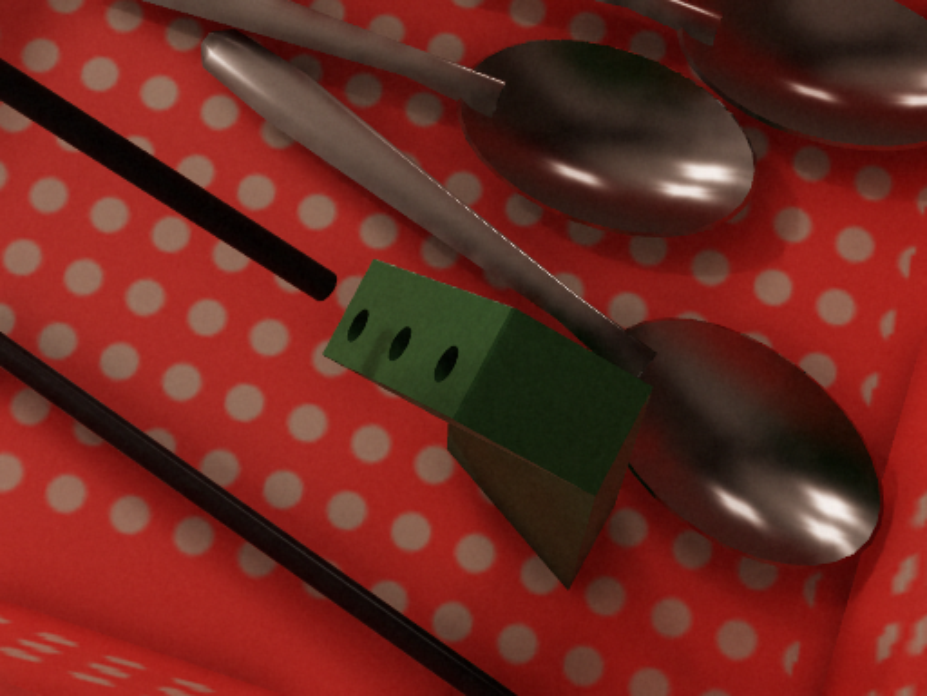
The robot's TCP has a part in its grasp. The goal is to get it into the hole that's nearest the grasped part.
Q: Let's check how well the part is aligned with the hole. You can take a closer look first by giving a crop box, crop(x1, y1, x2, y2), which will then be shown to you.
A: crop(160, 160, 480, 480)
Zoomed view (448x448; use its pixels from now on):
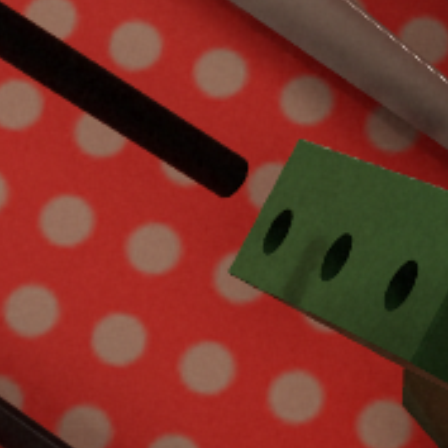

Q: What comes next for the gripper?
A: Swing the part's back end 3.1° toward the bottom of the picture and 7.7° further from the camera, pivoting on its leading end. Shift the part 2.3 mm toward the bottom of the picture and 5.4 mm nearer to the camera. Then slide it straight in.

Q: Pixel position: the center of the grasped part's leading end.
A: x=234, y=178

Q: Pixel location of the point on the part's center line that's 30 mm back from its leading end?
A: x=32, y=50

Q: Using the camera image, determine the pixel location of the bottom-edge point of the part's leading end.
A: x=222, y=198

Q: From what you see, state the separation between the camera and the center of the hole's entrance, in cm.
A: 37.3 cm

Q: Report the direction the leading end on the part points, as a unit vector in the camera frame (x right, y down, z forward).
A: [0.72, 0.46, 0.52]

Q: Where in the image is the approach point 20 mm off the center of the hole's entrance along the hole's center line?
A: x=193, y=179

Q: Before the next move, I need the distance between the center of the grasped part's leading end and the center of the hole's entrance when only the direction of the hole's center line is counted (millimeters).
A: 13.7 mm

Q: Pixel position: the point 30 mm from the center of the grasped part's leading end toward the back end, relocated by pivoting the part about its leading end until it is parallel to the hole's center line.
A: x=14, y=57

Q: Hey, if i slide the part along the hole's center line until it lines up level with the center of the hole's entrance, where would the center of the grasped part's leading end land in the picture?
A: x=330, y=232

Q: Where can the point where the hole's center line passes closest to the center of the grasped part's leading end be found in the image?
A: x=239, y=204

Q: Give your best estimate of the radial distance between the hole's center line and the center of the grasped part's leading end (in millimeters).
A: 5.9 mm
